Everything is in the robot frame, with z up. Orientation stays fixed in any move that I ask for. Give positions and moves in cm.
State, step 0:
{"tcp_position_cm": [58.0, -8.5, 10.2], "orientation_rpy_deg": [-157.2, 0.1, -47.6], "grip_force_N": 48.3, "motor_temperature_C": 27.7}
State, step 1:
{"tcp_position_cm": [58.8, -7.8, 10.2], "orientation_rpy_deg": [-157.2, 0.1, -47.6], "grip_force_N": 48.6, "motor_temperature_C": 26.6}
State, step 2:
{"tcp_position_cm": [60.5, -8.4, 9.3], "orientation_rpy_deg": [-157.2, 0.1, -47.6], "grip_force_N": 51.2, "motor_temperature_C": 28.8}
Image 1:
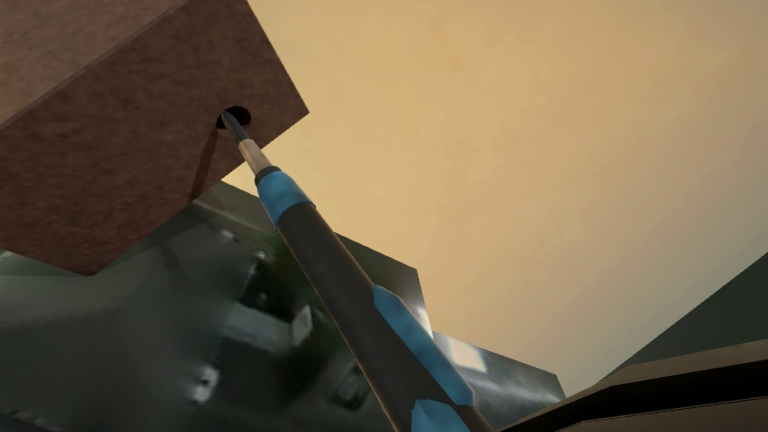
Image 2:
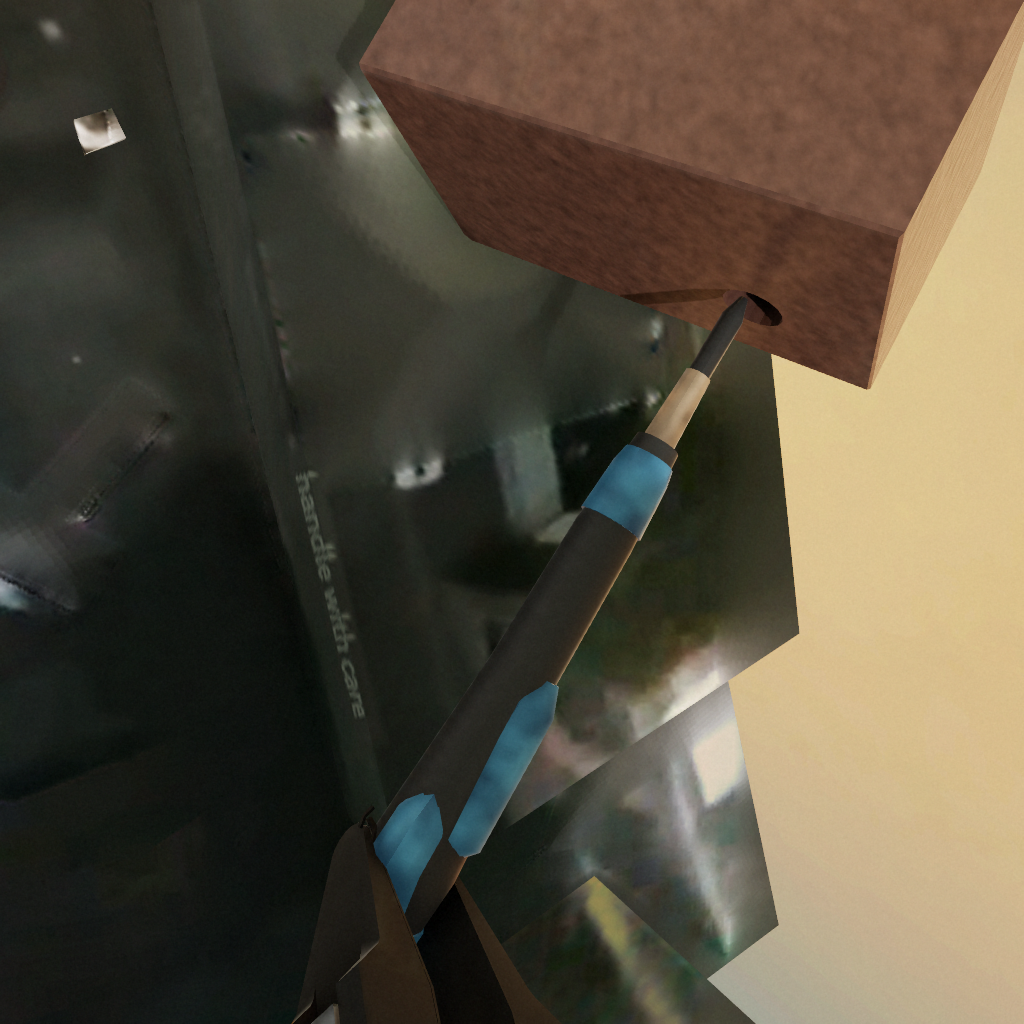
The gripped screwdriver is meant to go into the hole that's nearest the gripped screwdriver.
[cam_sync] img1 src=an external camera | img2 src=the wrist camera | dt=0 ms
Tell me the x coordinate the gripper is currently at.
60.5 cm

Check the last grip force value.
51.2 N

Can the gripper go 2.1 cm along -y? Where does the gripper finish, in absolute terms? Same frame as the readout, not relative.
[60.5, -10.5, 9.3]

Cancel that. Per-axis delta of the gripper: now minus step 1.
[1.7, -0.6, -0.9]
